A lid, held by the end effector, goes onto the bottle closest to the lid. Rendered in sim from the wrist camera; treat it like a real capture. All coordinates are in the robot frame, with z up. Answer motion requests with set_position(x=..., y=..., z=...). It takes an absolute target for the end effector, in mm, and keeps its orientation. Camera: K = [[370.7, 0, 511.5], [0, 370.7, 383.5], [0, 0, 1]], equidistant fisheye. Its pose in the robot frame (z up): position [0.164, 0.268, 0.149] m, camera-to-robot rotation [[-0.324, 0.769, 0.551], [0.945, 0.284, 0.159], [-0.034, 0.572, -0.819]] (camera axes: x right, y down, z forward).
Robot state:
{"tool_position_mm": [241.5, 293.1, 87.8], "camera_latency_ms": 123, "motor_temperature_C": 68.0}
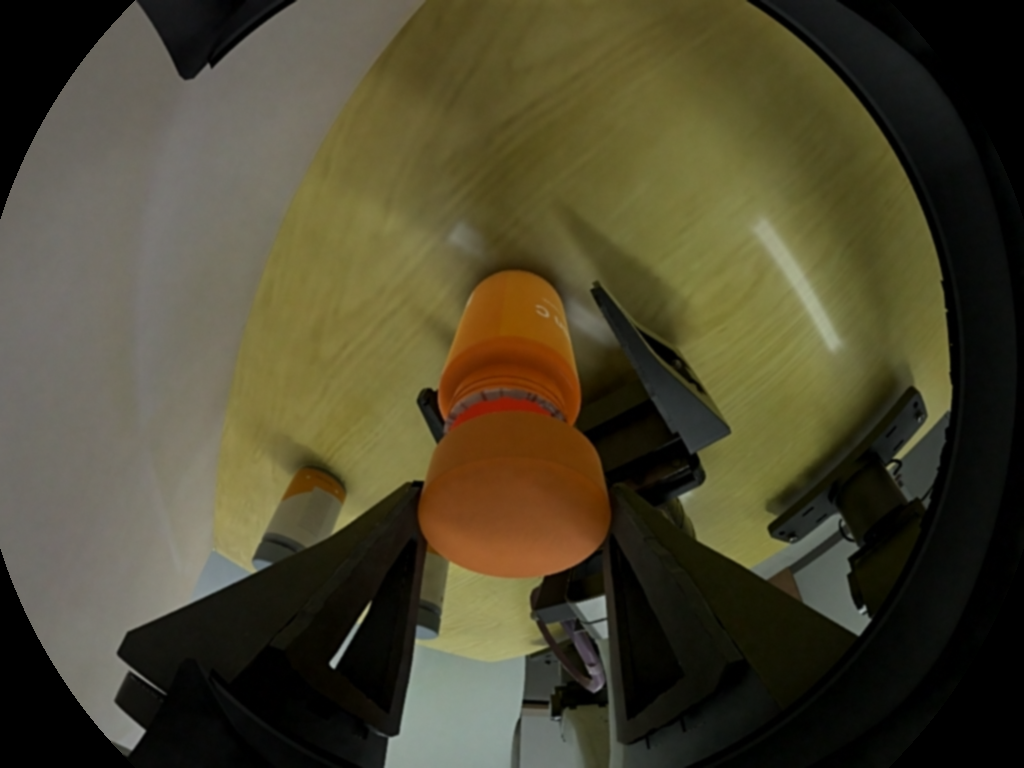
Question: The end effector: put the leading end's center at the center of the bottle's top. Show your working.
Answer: Now at [241.5, 293.1, 87.8]
Move by [-0.7, -3.5, -15.3]
x: 241.5 - 0.7 = 240.8
y: 293.1 - 3.5 = 289.6
z: 87.8 - 15.3 = 72.5
So: set_position(x=240.8, y=289.6, z=72.5)
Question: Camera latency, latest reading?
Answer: 123 ms
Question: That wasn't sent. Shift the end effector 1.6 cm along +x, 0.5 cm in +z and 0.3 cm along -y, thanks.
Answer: set_position(x=257.5, y=290.1, z=92.8)
